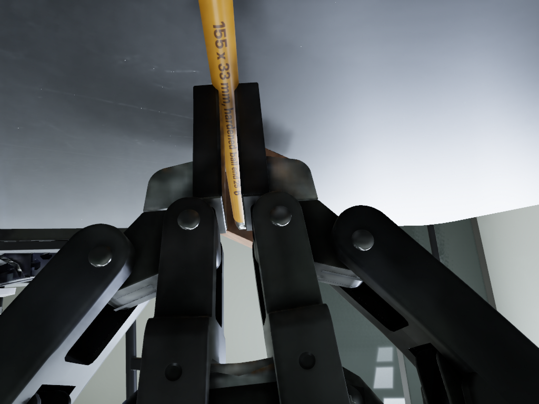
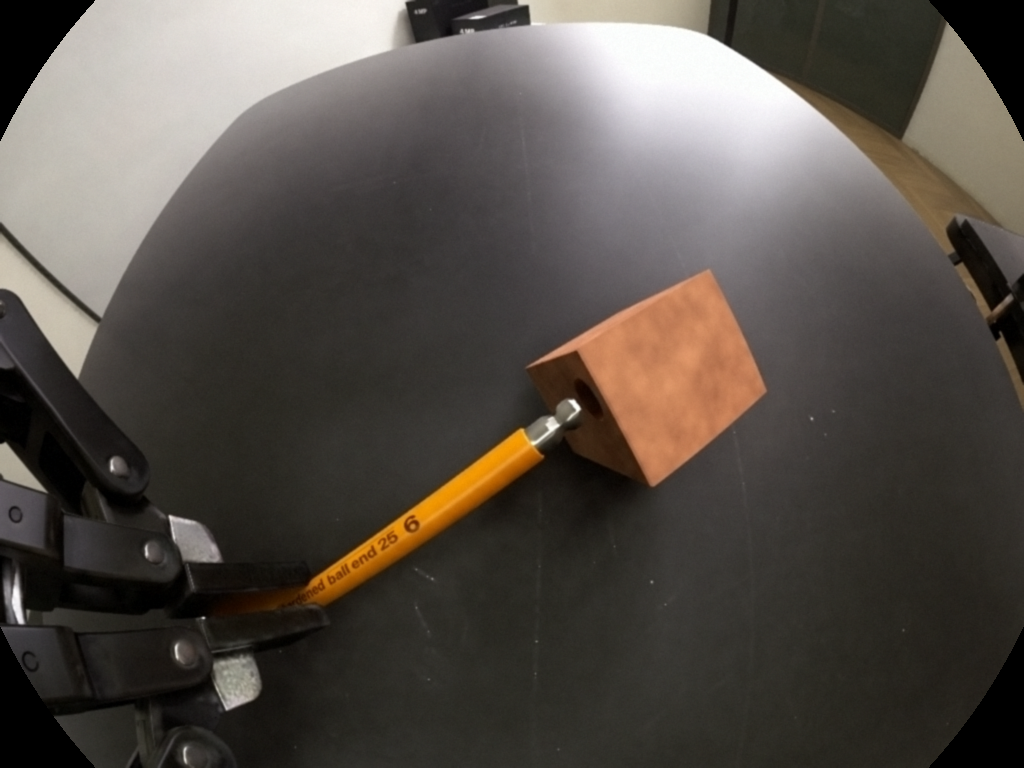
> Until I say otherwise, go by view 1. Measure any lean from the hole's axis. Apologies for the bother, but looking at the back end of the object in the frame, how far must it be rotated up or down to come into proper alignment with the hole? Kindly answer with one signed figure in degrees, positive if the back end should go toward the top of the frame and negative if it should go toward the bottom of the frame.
-15°
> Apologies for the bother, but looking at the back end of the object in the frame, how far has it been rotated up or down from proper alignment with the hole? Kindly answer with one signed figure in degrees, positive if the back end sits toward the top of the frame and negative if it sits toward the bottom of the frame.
+15°
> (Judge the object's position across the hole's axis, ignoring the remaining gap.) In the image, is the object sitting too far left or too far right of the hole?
Left
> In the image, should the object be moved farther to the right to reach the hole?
Yes
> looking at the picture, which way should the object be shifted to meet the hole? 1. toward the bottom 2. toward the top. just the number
2
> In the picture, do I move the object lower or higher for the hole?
Move it higher in the picture.
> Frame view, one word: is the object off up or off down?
down
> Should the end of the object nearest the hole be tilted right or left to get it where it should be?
left
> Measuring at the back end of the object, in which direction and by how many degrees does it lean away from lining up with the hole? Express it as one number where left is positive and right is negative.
+2°
